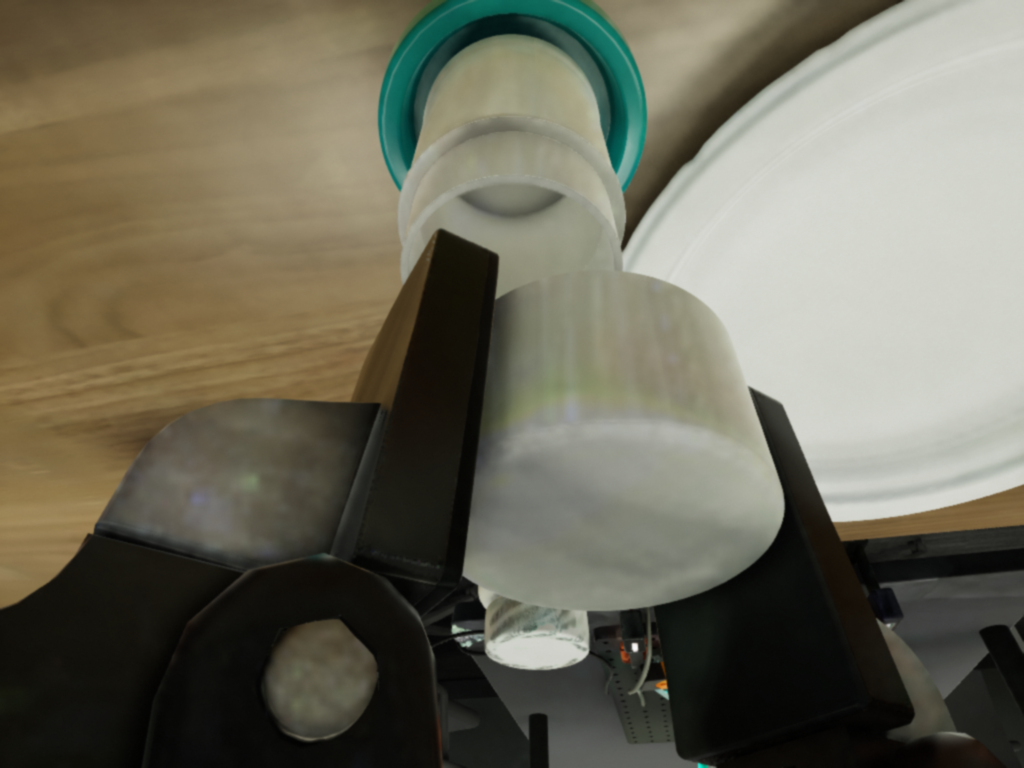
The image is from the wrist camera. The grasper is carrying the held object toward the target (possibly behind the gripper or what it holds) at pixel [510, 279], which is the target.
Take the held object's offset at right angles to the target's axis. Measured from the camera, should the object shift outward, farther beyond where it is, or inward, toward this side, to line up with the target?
Inward
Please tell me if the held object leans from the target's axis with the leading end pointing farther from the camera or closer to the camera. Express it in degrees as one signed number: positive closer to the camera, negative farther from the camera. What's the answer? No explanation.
0
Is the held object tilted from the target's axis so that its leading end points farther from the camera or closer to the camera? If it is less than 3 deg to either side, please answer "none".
none
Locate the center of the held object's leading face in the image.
x=587, y=387
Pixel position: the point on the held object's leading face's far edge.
x=585, y=472
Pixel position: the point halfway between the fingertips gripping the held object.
x=573, y=370
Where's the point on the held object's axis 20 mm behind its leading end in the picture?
x=601, y=543
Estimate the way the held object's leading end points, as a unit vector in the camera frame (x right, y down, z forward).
[0.02, -0.71, 0.70]
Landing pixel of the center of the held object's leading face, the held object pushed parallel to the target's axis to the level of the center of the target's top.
x=577, y=291
